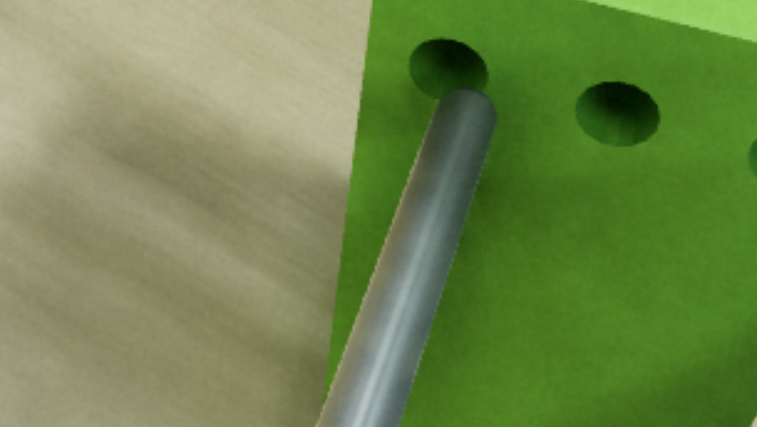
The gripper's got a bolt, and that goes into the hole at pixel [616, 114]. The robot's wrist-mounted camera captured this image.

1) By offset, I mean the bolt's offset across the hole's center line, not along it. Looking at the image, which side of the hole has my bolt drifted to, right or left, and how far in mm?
Left, 10 mm
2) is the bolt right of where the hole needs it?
no
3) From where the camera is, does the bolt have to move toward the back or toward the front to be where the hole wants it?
front
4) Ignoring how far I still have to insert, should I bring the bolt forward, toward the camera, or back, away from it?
I should bring it forward.
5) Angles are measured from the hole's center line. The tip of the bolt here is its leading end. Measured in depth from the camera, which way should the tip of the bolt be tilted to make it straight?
Away from the camera
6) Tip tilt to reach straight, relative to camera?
4° away from the camera.
